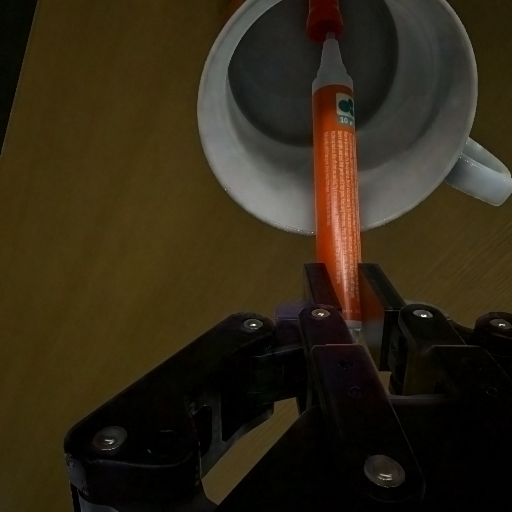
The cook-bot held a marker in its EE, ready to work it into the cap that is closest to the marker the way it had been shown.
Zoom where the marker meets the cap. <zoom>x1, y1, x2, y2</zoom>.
<zoom>290, 0, 390, 100</zoom>
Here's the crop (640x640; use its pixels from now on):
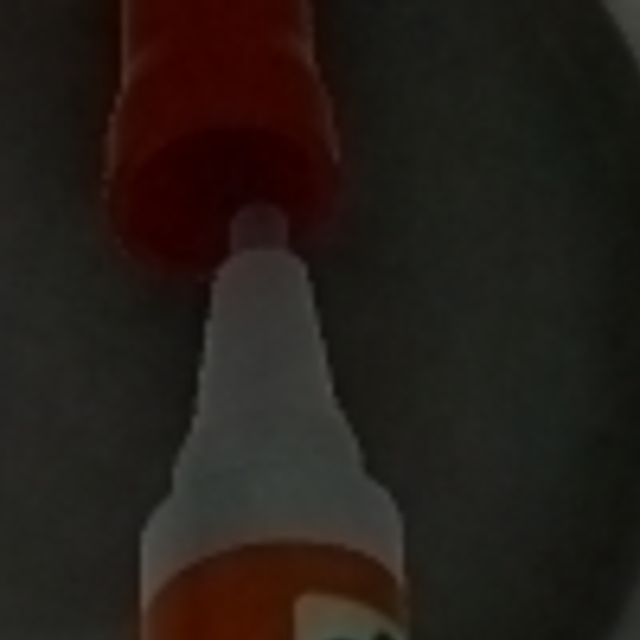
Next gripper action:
Move the marker 2.3 mm to the left. Then push it straight in.
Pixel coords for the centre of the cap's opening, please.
(221, 198)
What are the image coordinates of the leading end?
(257, 213)
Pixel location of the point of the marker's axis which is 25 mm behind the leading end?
(270, 544)
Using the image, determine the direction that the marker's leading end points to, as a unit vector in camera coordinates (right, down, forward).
[0.01, -0.97, 0.25]
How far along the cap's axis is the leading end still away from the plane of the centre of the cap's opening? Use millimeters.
0.1 mm
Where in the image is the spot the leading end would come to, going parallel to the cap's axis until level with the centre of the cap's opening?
(257, 212)
